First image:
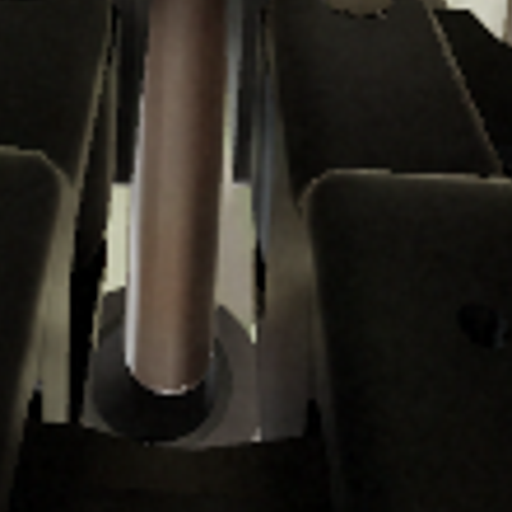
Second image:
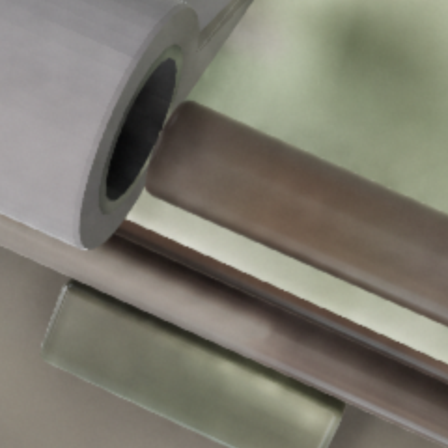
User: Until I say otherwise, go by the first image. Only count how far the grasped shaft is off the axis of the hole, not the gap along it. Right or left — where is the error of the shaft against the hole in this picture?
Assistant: Right

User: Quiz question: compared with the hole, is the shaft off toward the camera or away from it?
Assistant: Away from it
